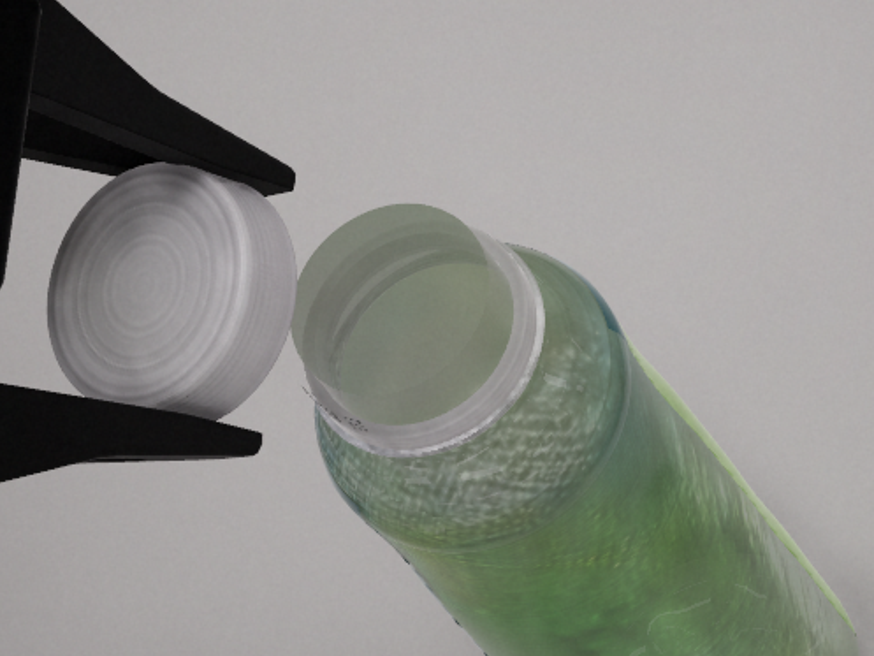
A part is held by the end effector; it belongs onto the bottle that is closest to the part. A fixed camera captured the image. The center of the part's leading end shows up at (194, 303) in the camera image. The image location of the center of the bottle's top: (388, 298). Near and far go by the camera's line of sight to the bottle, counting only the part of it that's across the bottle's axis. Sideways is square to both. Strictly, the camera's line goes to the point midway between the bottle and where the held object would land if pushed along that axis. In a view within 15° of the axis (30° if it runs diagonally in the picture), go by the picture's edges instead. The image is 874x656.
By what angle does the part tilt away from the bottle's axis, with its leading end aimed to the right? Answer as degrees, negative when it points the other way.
18
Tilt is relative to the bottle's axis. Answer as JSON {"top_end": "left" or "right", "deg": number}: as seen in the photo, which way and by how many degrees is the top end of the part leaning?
{"top_end": "left", "deg": 18}
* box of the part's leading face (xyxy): [94, 178, 298, 429]
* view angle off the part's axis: 41°
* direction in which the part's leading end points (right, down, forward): [0.56, 0.23, 0.80]
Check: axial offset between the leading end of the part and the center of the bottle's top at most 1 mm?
no
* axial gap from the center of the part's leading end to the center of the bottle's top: 29 mm
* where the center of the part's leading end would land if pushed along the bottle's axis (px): (267, 381)
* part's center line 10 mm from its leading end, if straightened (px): (168, 275)
